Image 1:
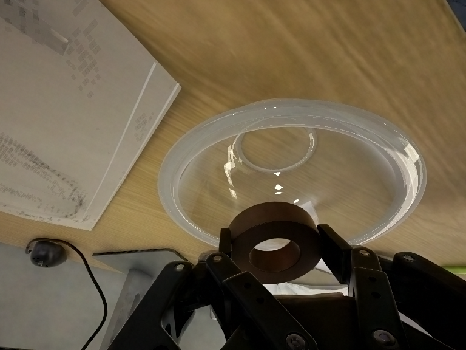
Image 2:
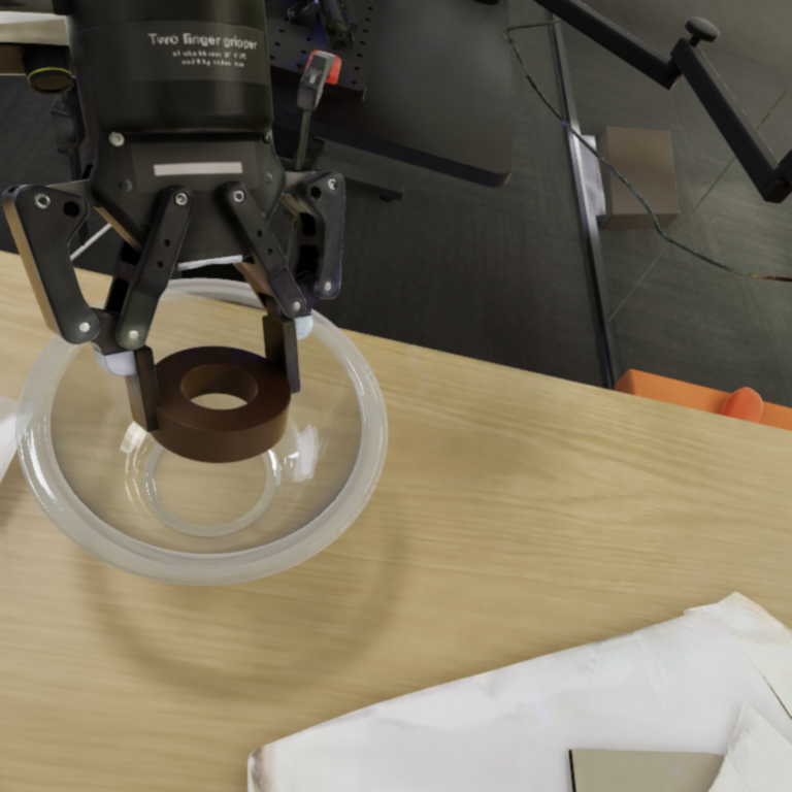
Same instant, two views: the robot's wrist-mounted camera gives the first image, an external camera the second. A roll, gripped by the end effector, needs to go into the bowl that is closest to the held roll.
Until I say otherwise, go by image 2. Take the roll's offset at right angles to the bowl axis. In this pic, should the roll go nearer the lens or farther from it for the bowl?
Farther
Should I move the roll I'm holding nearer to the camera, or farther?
I should move it farther.
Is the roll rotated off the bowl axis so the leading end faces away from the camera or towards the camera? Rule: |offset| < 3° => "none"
Towards
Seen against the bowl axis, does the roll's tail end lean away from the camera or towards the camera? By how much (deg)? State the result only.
Away, 18°
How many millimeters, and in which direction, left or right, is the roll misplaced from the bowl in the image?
1.0 mm, right
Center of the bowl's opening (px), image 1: (278, 213)
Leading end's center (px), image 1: (270, 235)
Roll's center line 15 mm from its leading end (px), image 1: (274, 251)
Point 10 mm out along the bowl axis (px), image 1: (279, 225)
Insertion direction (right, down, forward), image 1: [0.09, -0.75, 0.65]
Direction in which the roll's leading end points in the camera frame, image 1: [-0.03, -0.54, 0.84]
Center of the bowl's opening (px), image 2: (217, 406)
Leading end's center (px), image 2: (218, 416)
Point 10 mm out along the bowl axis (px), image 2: (218, 395)
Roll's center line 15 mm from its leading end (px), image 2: (219, 391)
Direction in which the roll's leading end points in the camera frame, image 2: [-0.20, 0.79, 0.59]
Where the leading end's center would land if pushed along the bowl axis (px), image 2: (217, 429)
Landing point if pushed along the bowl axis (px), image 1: (269, 221)
